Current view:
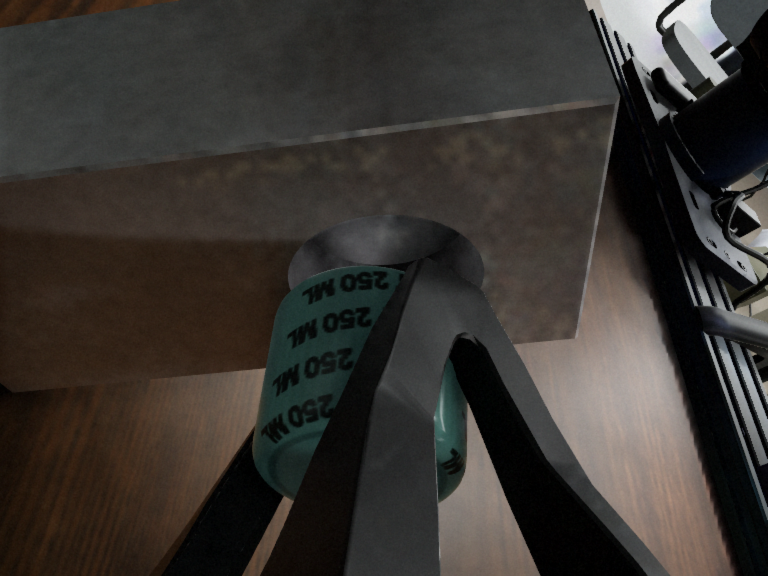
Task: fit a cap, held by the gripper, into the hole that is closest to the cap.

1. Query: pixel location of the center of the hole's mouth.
(386, 281)
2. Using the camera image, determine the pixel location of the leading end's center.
(371, 328)
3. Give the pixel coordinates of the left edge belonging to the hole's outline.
(288, 283)
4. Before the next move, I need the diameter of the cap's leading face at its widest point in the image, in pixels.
190 px
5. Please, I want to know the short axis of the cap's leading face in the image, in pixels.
122 px
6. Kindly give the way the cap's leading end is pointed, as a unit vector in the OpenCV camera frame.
[0.06, -0.73, 0.68]
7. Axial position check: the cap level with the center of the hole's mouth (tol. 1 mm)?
No
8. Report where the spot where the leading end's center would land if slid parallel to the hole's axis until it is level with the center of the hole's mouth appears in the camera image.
(371, 298)
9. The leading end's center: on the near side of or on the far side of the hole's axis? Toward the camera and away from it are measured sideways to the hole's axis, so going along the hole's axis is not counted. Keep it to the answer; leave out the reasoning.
Far side
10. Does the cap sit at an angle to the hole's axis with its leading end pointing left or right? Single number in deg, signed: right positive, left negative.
5
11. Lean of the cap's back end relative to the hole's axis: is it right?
No
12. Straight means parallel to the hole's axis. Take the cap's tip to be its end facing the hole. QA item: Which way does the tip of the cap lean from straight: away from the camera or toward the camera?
The tip leans 7° away from the camera.
